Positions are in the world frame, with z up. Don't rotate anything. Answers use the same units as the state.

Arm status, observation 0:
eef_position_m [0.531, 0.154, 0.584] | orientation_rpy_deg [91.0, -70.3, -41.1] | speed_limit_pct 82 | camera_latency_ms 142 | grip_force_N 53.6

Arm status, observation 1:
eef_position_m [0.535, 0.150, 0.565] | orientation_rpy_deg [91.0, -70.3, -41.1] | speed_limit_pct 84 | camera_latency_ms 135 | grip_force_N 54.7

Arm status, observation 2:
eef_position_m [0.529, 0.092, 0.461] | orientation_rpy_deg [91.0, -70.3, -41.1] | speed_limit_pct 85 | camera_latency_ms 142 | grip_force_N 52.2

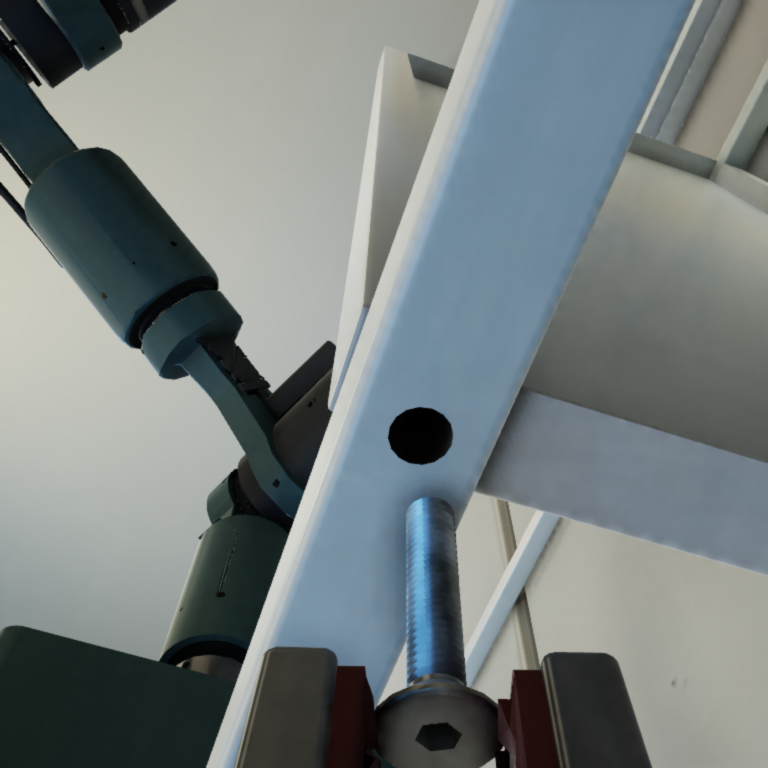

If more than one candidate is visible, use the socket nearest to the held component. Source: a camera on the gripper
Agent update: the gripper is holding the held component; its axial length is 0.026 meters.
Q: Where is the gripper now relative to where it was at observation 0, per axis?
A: [-0.002, -0.062, -0.123]
